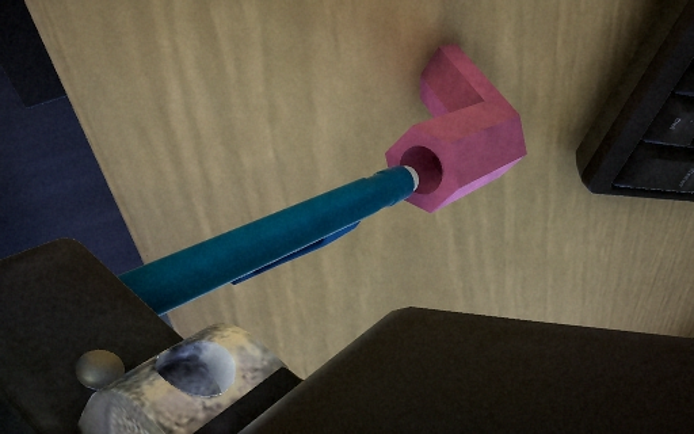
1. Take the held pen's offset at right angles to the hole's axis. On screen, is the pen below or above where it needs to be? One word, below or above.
below

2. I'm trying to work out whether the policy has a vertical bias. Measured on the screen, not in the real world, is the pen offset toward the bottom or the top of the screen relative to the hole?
Bottom

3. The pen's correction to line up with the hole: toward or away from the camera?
Toward

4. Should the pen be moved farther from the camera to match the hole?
No

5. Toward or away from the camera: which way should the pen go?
Toward the camera
